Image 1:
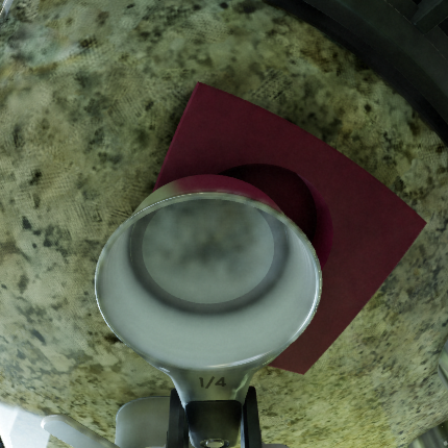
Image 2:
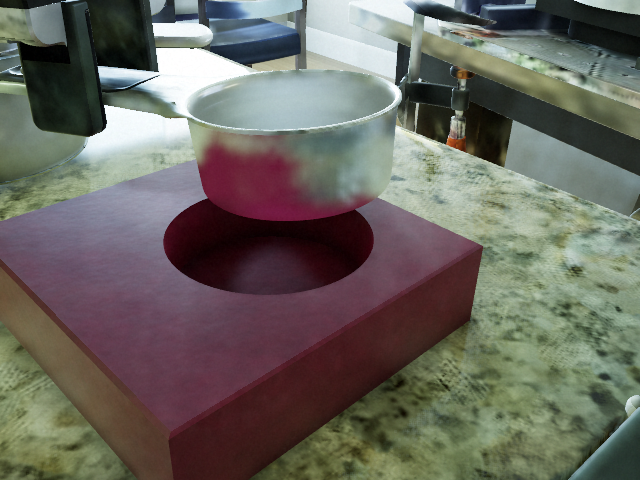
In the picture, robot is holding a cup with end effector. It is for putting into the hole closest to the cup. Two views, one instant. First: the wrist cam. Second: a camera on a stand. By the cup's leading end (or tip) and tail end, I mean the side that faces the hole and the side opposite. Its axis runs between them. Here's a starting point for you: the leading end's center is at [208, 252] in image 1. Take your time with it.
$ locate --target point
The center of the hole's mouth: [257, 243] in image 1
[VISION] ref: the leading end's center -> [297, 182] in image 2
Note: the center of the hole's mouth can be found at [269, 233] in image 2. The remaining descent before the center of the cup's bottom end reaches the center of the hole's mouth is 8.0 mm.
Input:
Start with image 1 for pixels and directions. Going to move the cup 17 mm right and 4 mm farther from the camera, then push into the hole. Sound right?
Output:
Not yet. Tilt the cup's tail end 2° right and 4° closer to the camera, pivoting on its leading end. Then make that move, and guide it straight in.
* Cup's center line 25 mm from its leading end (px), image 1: [208, 303]
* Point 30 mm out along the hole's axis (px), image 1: [275, 290]
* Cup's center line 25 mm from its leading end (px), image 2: [291, 98]
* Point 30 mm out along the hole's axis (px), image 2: [268, 131]
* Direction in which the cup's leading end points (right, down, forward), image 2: [0.04, 0.88, 0.47]
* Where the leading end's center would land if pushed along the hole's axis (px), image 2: [297, 207]
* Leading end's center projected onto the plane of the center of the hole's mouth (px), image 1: [207, 242]
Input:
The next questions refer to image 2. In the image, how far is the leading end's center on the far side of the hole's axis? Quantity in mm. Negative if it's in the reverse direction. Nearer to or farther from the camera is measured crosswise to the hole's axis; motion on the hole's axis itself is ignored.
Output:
16
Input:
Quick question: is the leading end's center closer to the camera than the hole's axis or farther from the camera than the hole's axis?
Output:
Farther
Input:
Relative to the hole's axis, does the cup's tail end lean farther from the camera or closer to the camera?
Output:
Farther
